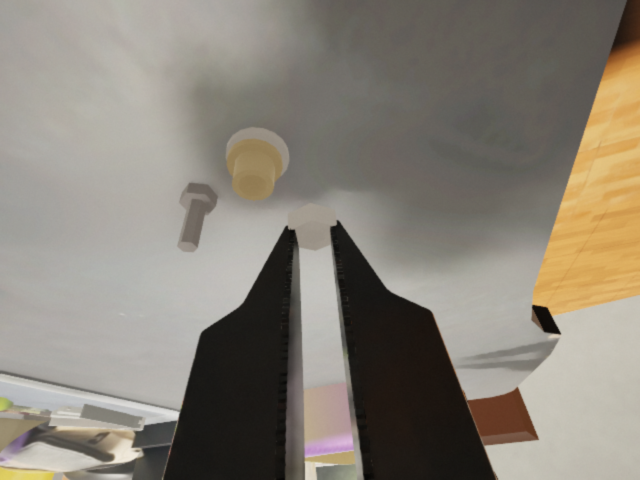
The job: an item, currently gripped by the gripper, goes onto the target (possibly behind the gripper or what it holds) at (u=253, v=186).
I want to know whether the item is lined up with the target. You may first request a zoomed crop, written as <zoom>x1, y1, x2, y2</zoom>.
<zoom>160, 100, 400, 340</zoom>
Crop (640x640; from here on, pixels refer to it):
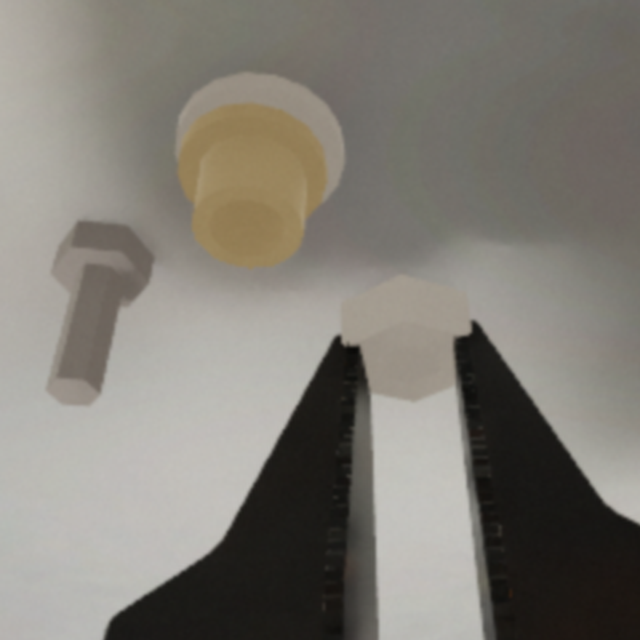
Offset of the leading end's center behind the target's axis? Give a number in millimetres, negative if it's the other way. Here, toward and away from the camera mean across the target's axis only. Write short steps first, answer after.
Leading end at (406, 319), target at (248, 229)
Gap along the axis ≈ 6.2 mm
Pushed straight on, it lands at (403, 271)
Its miss has a component of 36.7 px away from the viewer
Scale that way ≈ 7.74 px/mm
Offset = 36.7 / 7.74 = 4.7 mm
Answer: 4.7
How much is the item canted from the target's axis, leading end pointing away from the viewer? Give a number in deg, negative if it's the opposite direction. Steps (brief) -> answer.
If it were straight, the item would be seen about 49° from end-on
It's seen about 53° from end-on
Its tail end leans 53 - 49 = 4° away from the viewer, so its leading end points toward the viewer
Answer: -4
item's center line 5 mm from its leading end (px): (409, 364)
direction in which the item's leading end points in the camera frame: [-0.07, -0.84, 0.54]
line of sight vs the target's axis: 43°
